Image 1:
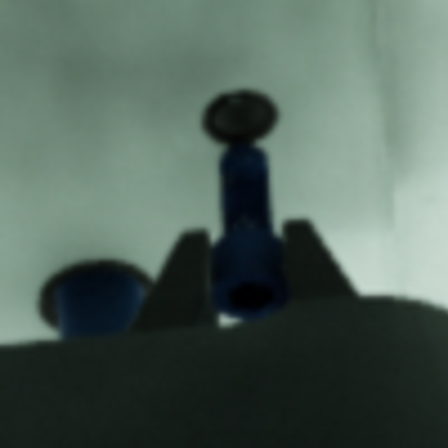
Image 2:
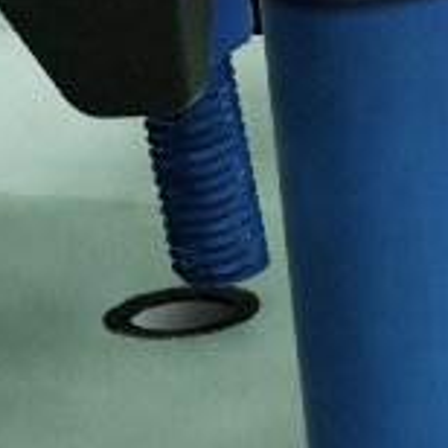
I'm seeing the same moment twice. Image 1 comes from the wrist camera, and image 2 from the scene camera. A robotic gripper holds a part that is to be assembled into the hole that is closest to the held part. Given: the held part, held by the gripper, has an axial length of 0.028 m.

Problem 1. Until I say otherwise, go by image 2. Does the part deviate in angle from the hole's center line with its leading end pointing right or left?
Right
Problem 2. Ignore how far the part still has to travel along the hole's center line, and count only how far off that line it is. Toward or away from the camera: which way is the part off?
Toward the camera
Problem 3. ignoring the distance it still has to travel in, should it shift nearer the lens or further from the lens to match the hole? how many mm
further from the lens, 3 mm
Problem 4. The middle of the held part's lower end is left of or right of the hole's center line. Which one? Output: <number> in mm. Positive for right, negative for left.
4
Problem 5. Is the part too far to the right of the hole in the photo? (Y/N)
Y
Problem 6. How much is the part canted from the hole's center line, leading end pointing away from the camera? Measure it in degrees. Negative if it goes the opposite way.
6
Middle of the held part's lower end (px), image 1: (243, 158)
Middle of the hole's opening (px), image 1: (240, 118)
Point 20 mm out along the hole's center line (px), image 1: (262, 208)
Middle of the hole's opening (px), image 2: (182, 311)
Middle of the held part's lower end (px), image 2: (221, 266)
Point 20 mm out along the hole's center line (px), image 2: (155, 76)
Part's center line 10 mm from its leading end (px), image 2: (200, 154)
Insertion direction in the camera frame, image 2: [0.11, 0.94, 0.31]
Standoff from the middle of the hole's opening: 5 mm
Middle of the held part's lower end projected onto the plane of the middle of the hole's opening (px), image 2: (227, 319)
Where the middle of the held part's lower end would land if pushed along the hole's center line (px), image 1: (238, 139)
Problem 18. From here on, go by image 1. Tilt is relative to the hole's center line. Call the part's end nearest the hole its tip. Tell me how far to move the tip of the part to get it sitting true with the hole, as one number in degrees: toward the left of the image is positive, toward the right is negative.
7°
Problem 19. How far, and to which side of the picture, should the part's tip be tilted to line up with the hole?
7° to the left
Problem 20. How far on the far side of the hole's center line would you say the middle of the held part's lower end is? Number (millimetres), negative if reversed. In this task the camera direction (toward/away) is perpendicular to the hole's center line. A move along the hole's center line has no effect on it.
5
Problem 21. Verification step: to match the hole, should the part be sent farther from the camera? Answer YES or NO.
NO
